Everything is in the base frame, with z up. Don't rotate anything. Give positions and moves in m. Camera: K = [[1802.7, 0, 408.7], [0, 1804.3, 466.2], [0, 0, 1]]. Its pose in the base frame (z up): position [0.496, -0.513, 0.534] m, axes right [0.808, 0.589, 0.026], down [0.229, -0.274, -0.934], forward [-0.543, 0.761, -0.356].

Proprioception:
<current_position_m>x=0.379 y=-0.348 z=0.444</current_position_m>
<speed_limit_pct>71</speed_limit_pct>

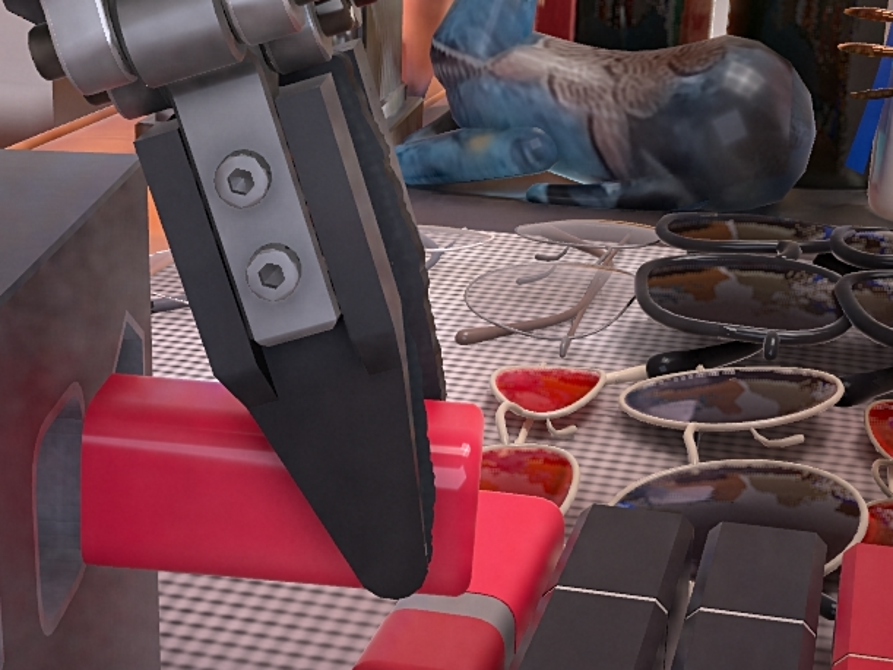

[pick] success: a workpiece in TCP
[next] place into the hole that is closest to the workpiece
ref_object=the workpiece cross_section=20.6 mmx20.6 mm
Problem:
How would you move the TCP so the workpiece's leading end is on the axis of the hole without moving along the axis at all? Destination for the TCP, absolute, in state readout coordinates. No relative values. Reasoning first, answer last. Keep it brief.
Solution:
Now at x=0.379 y=-0.348 z=0.444
Move by x=0.005 y=-0.007 z=-0.002
x: 0.379 + 0.005 = 0.384
y: -0.348 - 0.007 = -0.355
z: 0.444 - 0.002 = 0.442
=> x=0.384 y=-0.355 z=0.442
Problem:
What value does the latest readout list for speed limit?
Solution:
71%
